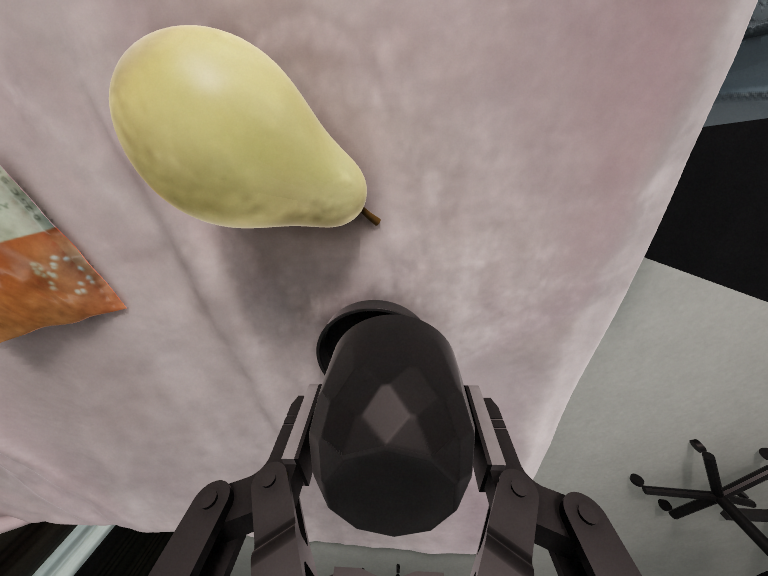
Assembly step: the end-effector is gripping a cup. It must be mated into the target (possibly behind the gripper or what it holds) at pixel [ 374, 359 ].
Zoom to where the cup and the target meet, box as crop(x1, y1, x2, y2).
crop(240, 206, 610, 576)
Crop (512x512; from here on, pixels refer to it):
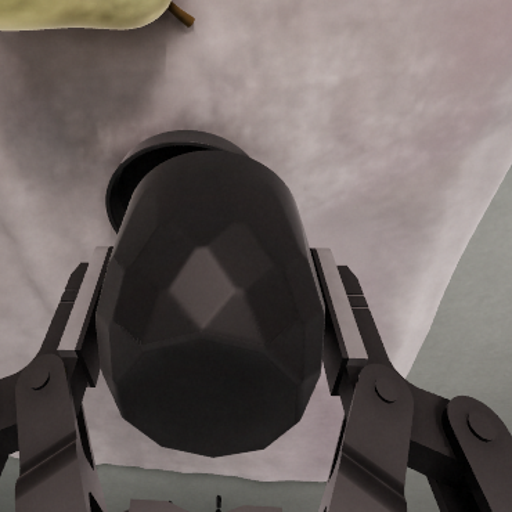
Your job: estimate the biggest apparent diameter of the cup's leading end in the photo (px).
172 px
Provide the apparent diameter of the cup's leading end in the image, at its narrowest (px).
141 px
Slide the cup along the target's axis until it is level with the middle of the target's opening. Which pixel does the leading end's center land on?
(213, 198)
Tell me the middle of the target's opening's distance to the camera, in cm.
17.7 cm
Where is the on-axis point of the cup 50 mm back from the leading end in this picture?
(209, 336)
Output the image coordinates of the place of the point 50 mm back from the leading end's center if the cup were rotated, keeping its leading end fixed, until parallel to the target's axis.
(208, 347)
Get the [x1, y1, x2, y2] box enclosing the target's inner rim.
[109, 146, 265, 266]
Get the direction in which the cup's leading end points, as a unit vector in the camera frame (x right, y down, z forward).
[0.05, -0.35, 0.94]
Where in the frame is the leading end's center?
(212, 227)
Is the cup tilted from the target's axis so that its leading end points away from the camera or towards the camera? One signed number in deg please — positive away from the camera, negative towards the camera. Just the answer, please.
6
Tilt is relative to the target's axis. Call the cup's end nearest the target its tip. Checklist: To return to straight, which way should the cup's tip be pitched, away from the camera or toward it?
The tip should be pitched 6° toward the camera.
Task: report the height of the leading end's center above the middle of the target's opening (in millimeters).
18.6 mm
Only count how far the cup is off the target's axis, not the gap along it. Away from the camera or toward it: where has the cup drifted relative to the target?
Toward it
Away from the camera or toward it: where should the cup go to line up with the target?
Away from it
